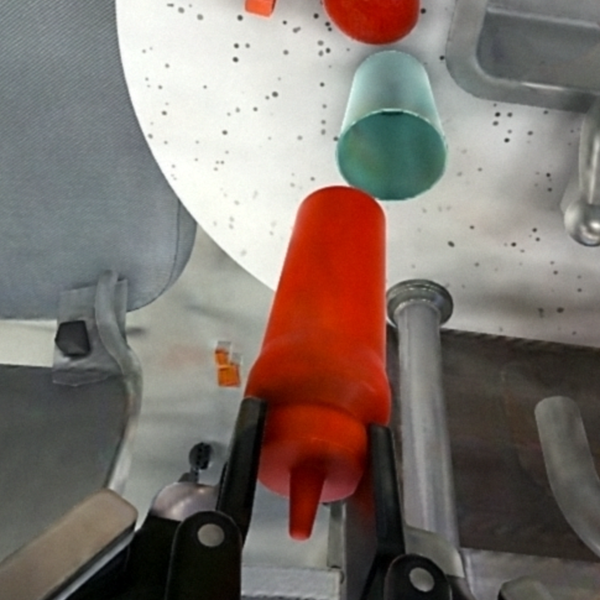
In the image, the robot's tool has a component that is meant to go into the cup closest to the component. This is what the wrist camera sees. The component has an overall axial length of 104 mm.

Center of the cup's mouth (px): [391, 157]
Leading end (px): [341, 218]
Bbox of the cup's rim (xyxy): [338, 111, 445, 199]
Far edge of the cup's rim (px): [389, 200]
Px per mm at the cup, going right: 2.3
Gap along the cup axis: 56.2 mm
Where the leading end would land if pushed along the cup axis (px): [349, 132]
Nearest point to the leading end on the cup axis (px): [393, 247]
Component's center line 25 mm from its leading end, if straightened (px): [336, 270]

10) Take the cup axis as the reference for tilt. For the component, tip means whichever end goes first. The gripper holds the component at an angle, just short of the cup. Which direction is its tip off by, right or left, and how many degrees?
Right, 1.7 degrees

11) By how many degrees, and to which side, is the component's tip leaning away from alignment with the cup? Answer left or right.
1.7 degrees, right

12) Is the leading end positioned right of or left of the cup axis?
Left

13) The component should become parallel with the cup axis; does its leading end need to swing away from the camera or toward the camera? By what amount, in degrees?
0.9° away

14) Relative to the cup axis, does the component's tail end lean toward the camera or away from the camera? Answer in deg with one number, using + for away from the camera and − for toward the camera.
0.9

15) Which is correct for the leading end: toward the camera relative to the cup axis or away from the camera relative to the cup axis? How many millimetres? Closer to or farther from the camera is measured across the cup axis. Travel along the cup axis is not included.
11.9 mm toward
